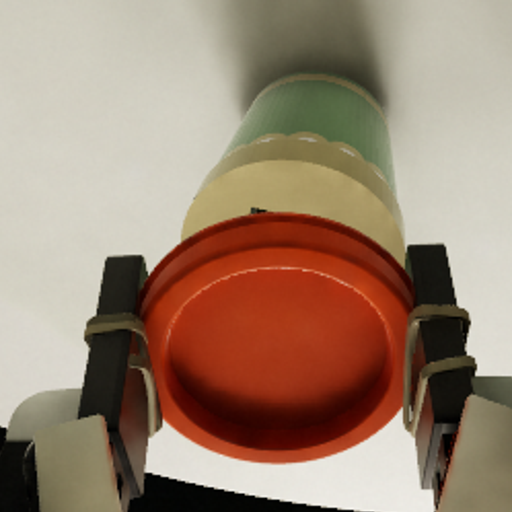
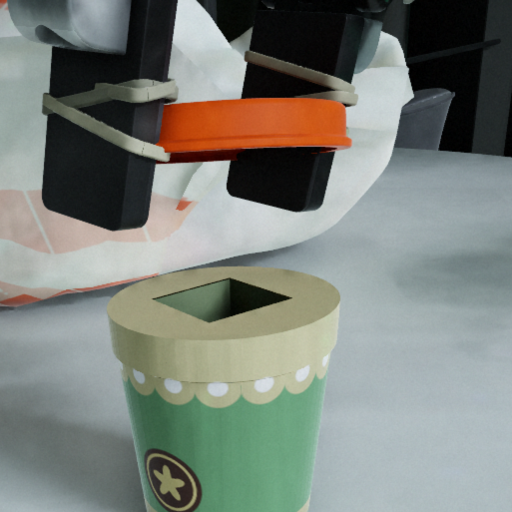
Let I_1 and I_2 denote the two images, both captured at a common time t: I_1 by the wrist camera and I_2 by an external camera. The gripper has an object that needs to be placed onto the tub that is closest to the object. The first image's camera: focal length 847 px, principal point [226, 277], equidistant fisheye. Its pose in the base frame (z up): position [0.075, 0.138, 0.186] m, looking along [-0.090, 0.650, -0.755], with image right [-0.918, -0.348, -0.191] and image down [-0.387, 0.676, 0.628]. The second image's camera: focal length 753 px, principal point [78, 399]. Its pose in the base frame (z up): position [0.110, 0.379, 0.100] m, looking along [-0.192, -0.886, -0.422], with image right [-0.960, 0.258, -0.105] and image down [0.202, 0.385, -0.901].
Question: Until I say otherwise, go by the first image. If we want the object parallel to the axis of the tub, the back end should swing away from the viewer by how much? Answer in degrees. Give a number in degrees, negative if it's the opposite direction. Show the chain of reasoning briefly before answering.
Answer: Leading end at [278, 339]
10 mm back along its center line: [278, 376]
If it were straight, that would be at [269, 380]
The difference has a component of 5.2 px toward the viewer
At about 4.07 px/mm, that's 5.2 / 4.07 = 1.3 mm
Its back end leans asin(1.3 / 10) = 7° that way, so its leading end points away from the viewer
Answer: 7
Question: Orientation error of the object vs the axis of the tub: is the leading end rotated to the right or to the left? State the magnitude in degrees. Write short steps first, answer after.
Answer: Leading end at [278, 339]
10 mm back along its center line: [278, 376]
If it were straight, that would be at [269, 380]
The difference has a component of 8.0 px to the right
At about 5.95 px/mm, that's 8.0 / 5.95 = 1.3 mm
Its back end leans asin(1.3 / 10) = 7° that way, so its leading end points to the left
Answer: Left, 7°
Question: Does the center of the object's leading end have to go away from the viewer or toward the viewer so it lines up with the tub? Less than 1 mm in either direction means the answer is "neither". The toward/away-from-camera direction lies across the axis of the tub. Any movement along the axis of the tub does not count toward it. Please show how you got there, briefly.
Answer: The first image: leading end at [278, 339], tub at [291, 257]
The second image: leading end at [208, 156], tub at [220, 298]
Let g be the gap along the axis, d the offset away from the first image's camera, and s the offset to the right in the first image
s ≈ 0.8 mm
In the first image it looks 14.7 mm out along the axis: 0.62 g + 0.78 d = 14.7
In the second image it looks 27.1 mm out along the axis: 0.95 g - 0.25 d + 0.19 s = 27.1
Solving: g = 27.6 mm, d = -3.1 mm
Answer: Away
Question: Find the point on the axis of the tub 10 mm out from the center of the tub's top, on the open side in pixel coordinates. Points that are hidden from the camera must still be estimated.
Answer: [284, 288]
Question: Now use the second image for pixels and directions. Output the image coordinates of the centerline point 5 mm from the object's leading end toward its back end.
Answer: [208, 129]
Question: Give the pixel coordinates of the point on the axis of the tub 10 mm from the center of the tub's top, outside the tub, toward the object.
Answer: [218, 250]
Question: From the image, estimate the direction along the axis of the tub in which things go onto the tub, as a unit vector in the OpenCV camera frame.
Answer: [0.10, 0.90, 0.42]
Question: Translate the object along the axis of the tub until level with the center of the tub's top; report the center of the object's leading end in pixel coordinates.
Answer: [213, 294]
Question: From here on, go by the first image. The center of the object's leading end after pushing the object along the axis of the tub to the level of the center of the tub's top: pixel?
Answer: [297, 246]
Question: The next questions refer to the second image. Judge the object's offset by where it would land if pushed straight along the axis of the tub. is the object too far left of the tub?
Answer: yes
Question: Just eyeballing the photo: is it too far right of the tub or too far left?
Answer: It's too far left.
